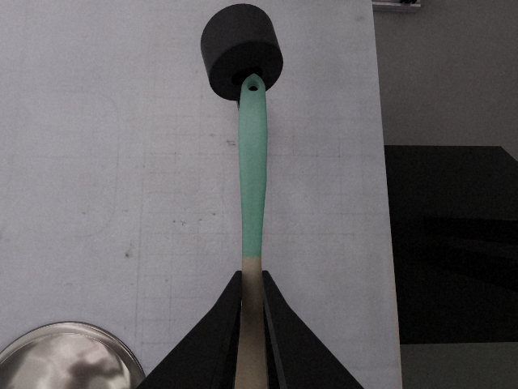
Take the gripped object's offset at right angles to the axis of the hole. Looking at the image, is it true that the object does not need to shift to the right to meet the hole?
Yes

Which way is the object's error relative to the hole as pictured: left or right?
Right

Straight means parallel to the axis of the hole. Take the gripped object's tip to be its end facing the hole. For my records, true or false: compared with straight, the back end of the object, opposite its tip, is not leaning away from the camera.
True

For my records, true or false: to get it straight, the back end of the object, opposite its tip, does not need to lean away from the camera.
False

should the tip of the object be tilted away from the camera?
no

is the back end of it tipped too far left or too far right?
left
